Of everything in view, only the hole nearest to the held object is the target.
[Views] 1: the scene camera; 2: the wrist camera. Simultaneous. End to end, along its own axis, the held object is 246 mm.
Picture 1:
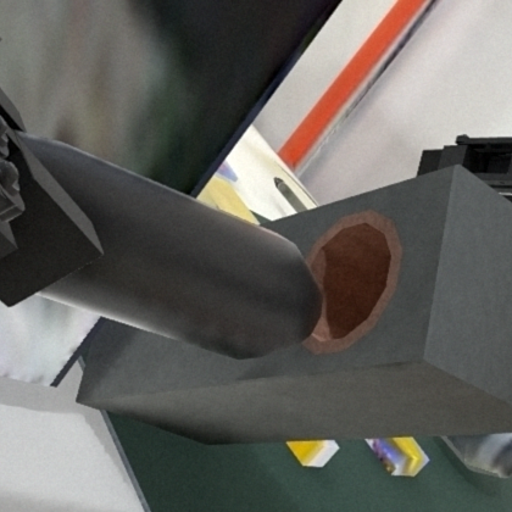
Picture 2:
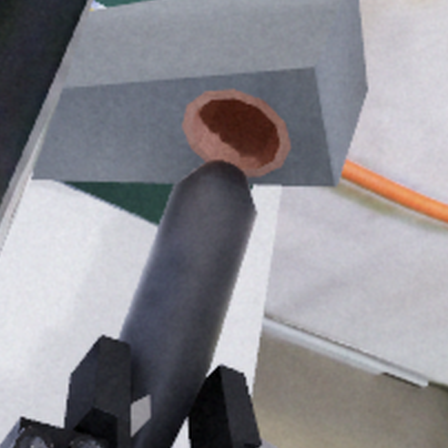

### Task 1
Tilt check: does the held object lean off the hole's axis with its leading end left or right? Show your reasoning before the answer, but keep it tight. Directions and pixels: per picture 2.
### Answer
Leading end at (222, 177)
50 mm back along its center line: (168, 341)
If it were straight, that would be at (152, 329)
The difference has a component of 19.3 px right
At about 4.28 px/mm, that's 19.3 / 4.28 = 4.5 mm
Its rear end leans asin(4.5 / 50) = 5° that way, so its leading end points left
=> left

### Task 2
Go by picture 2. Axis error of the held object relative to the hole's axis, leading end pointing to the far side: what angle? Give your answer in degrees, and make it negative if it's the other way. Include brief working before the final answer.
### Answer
Leading end at (222, 177)
50 mm back along its center line: (168, 341)
If it were straight, that would be at (152, 329)
The difference has a component of 5.8 px to the far side
At about 1.71 px/mm, that's 5.8 / 1.71 = 3.4 mm
Its rear end leans asin(3.4 / 50) = 4° that way, so its leading end points to the near side
=> -4

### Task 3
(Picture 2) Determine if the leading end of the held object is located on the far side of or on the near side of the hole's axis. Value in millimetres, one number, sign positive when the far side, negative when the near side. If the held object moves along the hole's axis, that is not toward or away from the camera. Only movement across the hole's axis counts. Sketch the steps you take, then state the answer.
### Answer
Picture 2: leading end at (222, 177), hole at (234, 136)
Picture 1: leading end at (296, 310), hole at (343, 281)
Let g be the gap along the axis, d the offset away from picture 2's camera, and s the offset to the right in picture 2
s ≈ 1.6 mm
In picture 2 it looks 11.1 mm out along the axis: 0.71 g + 0.7 d - 0.01 s = 11.1
In picture 1 it looks 9.0 mm across the axis (down is positive): 0.99 d + 0.1 s = 9.0
Solving: g = 6.9 mm, d = 8.9 mm
=> +8.9
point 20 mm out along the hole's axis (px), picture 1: (265, 239)
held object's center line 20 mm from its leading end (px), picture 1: (214, 280)
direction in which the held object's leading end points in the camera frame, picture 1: [0.70, 0.24, 0.67]
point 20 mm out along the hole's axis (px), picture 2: (209, 190)
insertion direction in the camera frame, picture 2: [0.38, -0.79, 0.48]
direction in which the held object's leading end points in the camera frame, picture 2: [0.31, -0.85, 0.42]
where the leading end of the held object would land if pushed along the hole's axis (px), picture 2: (230, 159)
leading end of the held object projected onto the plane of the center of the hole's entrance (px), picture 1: (322, 323)
